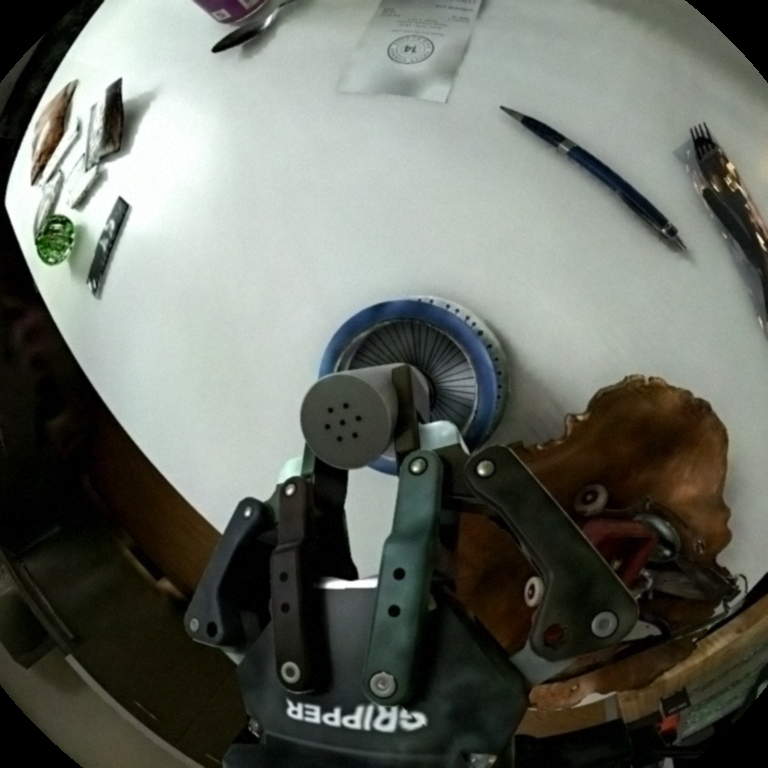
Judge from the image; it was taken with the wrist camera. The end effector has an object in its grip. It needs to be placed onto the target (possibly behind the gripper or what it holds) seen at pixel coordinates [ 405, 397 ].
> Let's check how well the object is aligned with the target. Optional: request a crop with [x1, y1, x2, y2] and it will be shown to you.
[280, 310, 480, 510]
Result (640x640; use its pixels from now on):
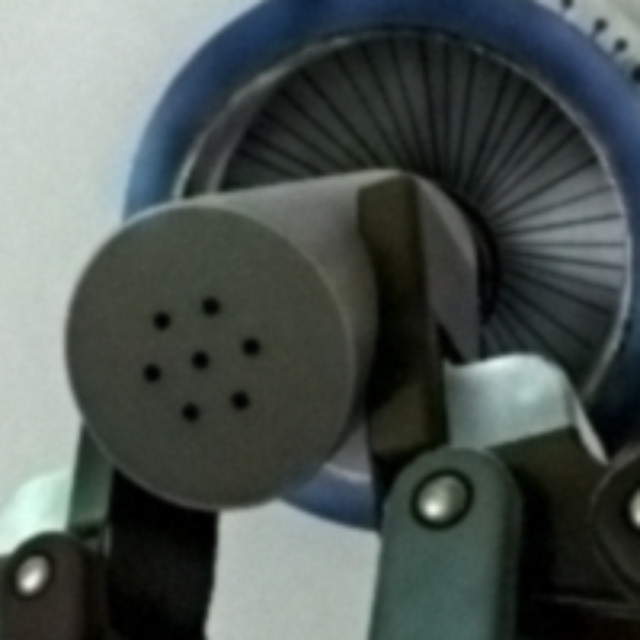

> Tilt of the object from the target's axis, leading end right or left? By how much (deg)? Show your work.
Leading end at [382, 264]
50 mm back along its center line: [290, 313]
If it were straight, that would be at [303, 354]
The difference has a component of 14.1 px left
At about 7.92 px/mm, that's 14.1 / 7.92 = 1.8 mm
Its tail end leans asin(1.8 / 50) = 2° that way, so its leading end points right
So: Right, 2°

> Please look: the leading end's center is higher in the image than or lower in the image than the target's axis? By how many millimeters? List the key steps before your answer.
Leading end at [382, 264], target at [402, 280]
Gap along the axis ≈ 7.1 mm
Pushed straight on, it lands at [390, 255]
Its miss has a component of 24.3 px up in the image
Scale that way ≈ 5.64 px/mm
Offset = 24.3 / 5.64 = 4.3 mm
So: Higher, 4.3 mm

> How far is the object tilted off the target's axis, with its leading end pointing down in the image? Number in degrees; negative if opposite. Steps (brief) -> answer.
Leading end at [382, 264]
50 mm back along its center line: [290, 313]
If it were straight, that would be at [303, 354]
The difference has a component of 39.6 px up in the image
At about 7.84 px/mm, that's 39.6 / 7.84 = 5.1 mm
Its tail end leans asin(5.1 / 50) = 6° that way, so its leading end points down in the image
So: 6
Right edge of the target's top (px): [488, 284]
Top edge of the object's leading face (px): [385, 169]
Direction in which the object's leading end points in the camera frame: [0.27, -0.10, 0.96]
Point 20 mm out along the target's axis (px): [380, 310]
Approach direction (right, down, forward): [0.24, -0.20, 0.95]
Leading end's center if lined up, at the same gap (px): [395, 290]
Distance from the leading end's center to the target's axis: 4.8 mm
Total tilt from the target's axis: 6°
